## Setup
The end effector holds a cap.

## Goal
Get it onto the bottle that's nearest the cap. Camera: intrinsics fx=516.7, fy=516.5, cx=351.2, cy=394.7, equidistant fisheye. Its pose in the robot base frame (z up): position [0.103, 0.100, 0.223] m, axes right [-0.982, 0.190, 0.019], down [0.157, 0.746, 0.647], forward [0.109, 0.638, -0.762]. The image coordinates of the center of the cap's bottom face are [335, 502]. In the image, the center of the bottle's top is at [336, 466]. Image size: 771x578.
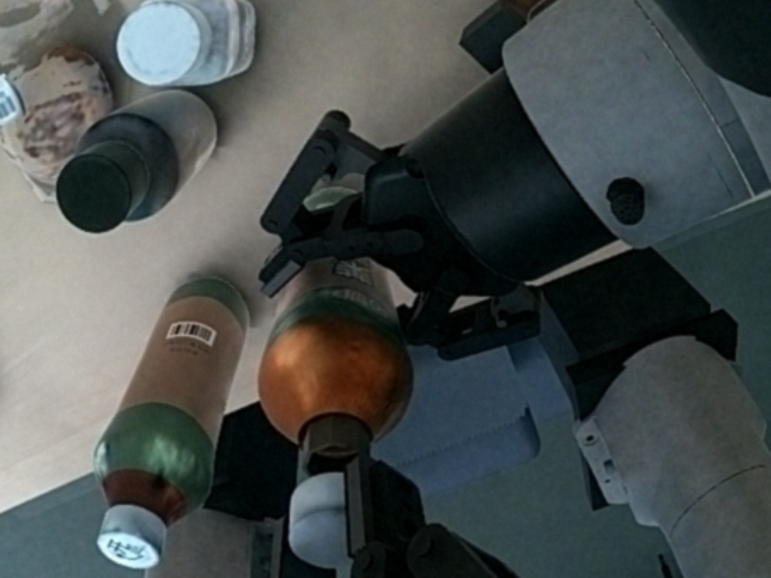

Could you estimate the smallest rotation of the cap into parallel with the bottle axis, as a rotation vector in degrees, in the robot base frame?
[-4, 2, 0]

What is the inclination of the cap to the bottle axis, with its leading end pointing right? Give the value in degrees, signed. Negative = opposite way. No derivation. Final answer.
-1.4

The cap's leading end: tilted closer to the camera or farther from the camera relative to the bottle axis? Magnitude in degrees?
farther, 4.4°

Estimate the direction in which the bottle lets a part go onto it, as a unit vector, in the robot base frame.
[0.00, 0.00, -1.00]

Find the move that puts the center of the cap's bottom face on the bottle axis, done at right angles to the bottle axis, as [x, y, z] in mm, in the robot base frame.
[-0.1, 0.2, 0.0]
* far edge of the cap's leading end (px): [335, 530]
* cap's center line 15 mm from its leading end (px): [336, 537]
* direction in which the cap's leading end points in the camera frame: [-0.05, -0.59, 0.81]
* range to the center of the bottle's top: 18.2 cm

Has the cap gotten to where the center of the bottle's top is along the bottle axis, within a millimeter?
no
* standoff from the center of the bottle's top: 16 mm
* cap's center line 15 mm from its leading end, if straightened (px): [335, 540]
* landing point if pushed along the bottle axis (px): [335, 466]
